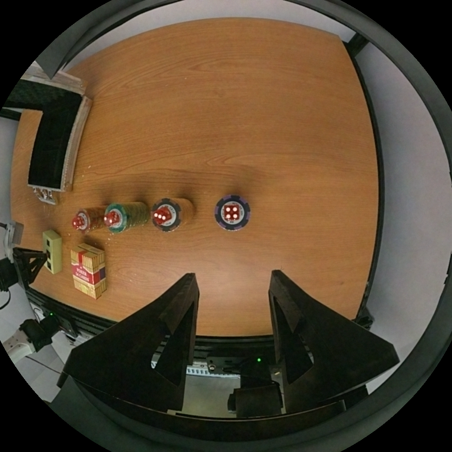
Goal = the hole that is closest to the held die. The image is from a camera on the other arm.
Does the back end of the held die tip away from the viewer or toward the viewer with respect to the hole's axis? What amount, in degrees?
Unclear from this view: somewhere between 38° toward and 10° away. A closer look or another angle would help.
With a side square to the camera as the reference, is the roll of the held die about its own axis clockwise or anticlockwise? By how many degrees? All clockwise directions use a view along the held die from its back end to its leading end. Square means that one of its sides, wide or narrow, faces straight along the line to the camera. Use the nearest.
Unclear from this view: somewhere between 67° clockwise and 3° anticlockwise. A closer look or another angle would help.
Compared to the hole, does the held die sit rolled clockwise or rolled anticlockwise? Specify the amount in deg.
Hard to tell from this view: somewhere between 5° anticlockwise and 75° anticlockwise. I'd look again from closer, or from another side.
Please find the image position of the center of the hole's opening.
(48, 254)
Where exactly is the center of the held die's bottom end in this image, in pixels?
(46, 255)
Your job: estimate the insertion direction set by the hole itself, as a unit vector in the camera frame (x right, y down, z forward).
[0.04, -0.15, 0.99]
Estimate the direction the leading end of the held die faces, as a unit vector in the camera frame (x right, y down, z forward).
[0.05, -0.19, 0.98]
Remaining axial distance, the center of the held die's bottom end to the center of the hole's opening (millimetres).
Can't tell exactly from this far: about 0 to 37 mm. A closer look would settle it.
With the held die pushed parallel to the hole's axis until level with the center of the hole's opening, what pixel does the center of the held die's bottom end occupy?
(48, 254)
